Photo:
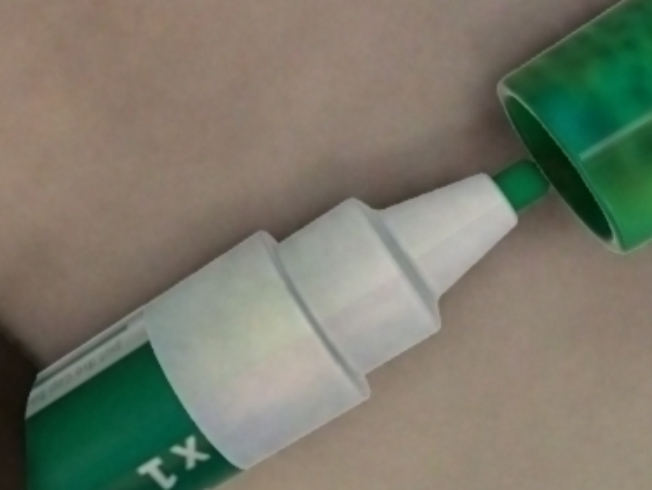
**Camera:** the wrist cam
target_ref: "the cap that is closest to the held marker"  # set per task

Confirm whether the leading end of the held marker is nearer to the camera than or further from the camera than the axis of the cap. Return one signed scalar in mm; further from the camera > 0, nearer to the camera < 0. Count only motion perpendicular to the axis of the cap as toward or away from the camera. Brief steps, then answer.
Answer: Leading end at (539, 173), cap at (556, 167)
Gap along the axis ≈ 1.0 mm
Pushed straight in, it lands at (550, 166)
Its miss has a component of 4.1 px further from the camera
Scale that way ≈ 1.85 px/mm
Offset = 4.1 / 1.85 = 2.2 mm
So: +2.2
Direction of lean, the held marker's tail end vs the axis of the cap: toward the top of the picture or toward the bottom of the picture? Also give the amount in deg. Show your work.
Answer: Leading end at (539, 173)
50 mm back along its center line: (64, 466)
If it were straight, that would be at (63, 461)
The difference has a component of 4.8 px toward the bottom of the picture
At about 10.65 px/mm, that's 4.8 / 10.65 = 0.5 mm
Its tail end leans asin(0.5 / 50) = 1° that way, so its leading end points toward the top of the picture
So: 1° down
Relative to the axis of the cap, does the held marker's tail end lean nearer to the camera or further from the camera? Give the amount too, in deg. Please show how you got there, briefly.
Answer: Leading end at (539, 173)
50 mm back along its center line: (64, 466)
If it were straight, that would be at (63, 461)
The difference has a component of 1.7 px nearer to the camera
At about 4.13 px/mm, that's 1.7 / 4.13 = 0.4 mm
Its tail end leans asin(0.4 / 50) = 0° that way
So: 0°
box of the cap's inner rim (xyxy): [505, 96, 610, 240]
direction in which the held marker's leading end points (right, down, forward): [0.80, -0.55, -0.23]
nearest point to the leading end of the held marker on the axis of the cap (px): (545, 174)
